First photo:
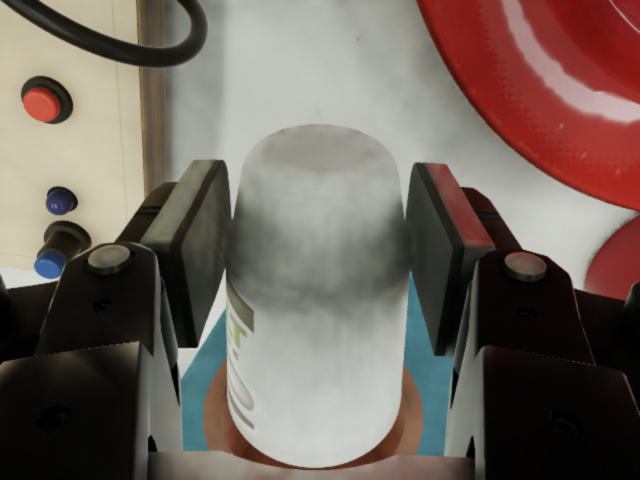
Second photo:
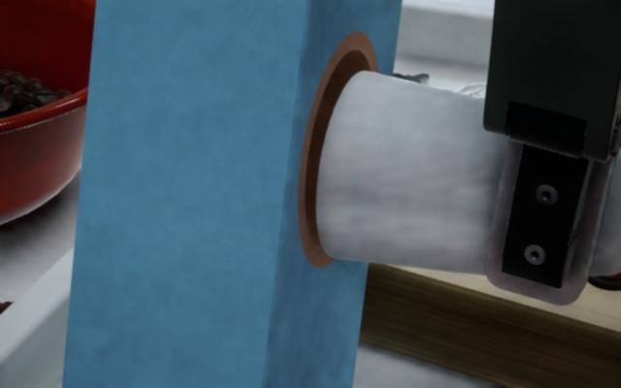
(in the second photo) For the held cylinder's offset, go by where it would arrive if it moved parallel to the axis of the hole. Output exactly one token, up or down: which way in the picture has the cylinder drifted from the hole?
down

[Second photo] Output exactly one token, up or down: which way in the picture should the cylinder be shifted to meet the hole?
up

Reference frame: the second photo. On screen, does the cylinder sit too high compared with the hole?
No

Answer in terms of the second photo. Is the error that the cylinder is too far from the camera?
Yes

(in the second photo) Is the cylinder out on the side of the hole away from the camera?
Yes
